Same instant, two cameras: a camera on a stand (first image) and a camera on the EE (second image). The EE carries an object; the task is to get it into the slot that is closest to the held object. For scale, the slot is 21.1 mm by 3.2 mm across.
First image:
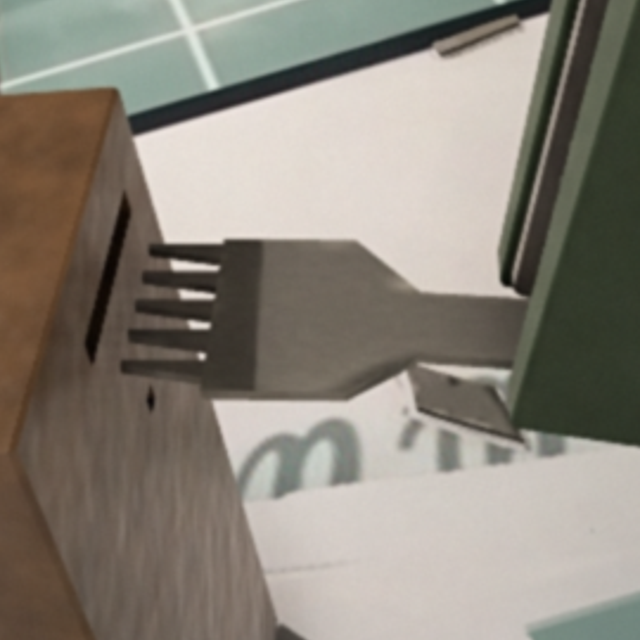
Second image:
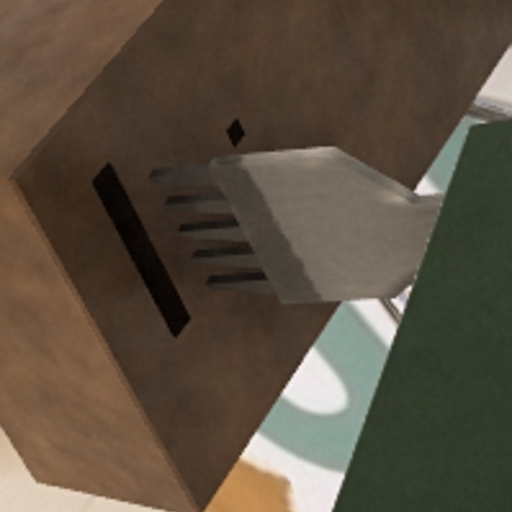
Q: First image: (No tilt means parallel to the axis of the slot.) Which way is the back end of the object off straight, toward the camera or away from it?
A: Away from the camera, by 7°.
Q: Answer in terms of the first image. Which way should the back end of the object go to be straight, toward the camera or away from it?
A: Toward the camera, by 7°.
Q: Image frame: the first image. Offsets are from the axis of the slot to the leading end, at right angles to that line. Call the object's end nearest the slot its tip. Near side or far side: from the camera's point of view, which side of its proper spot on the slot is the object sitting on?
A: Far side
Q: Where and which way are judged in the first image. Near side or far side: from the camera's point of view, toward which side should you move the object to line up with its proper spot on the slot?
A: Near side
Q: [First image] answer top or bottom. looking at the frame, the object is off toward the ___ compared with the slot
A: bottom
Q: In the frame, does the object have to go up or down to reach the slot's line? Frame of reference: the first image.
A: It has to go up in the frame.
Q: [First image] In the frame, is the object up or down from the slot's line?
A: It's down from the line in the frame.
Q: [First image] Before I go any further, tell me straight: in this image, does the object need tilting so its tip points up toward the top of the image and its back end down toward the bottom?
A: No
